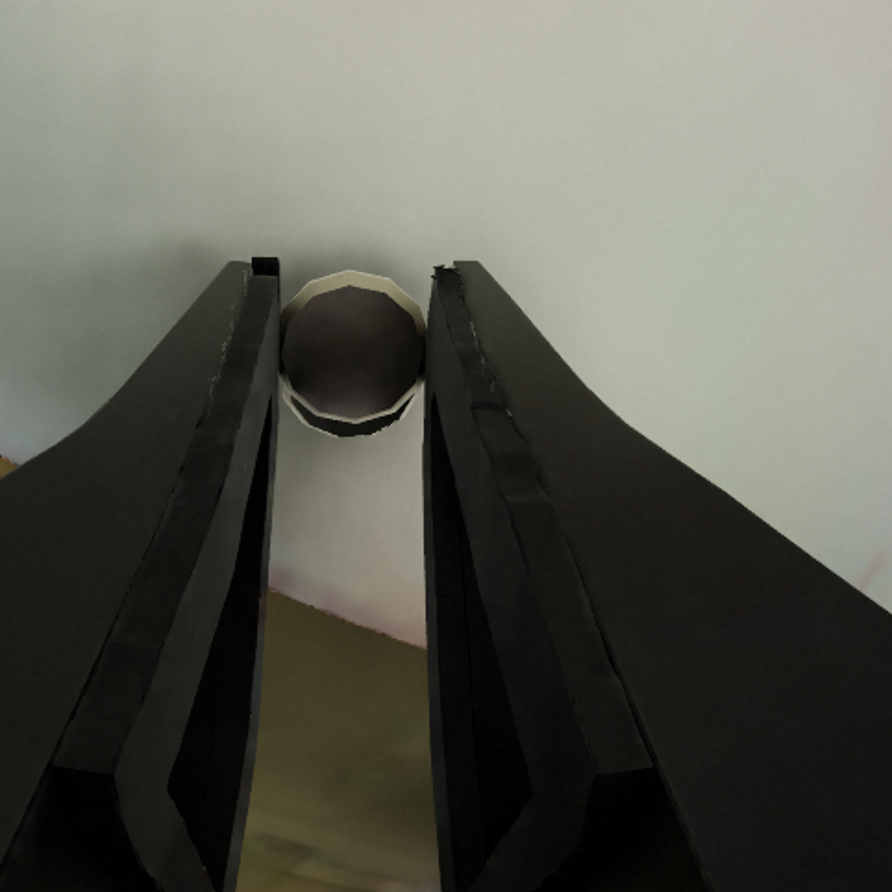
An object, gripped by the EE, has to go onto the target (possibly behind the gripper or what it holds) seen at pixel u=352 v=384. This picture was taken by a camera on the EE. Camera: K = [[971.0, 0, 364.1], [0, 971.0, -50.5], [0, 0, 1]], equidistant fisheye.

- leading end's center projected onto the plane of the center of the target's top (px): (349, 326)
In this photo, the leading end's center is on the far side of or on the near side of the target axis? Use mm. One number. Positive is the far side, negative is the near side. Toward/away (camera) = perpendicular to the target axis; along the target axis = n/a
-7.4
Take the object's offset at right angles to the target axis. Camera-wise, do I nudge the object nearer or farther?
farther
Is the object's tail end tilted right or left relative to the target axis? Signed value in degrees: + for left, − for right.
2
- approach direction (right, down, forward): [-0.07, -0.04, 1.00]
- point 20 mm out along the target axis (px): (366, 480)
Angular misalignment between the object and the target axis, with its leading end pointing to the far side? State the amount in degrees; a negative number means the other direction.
12
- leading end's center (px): (352, 342)
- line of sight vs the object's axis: 14 deg
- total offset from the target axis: 7.4 mm
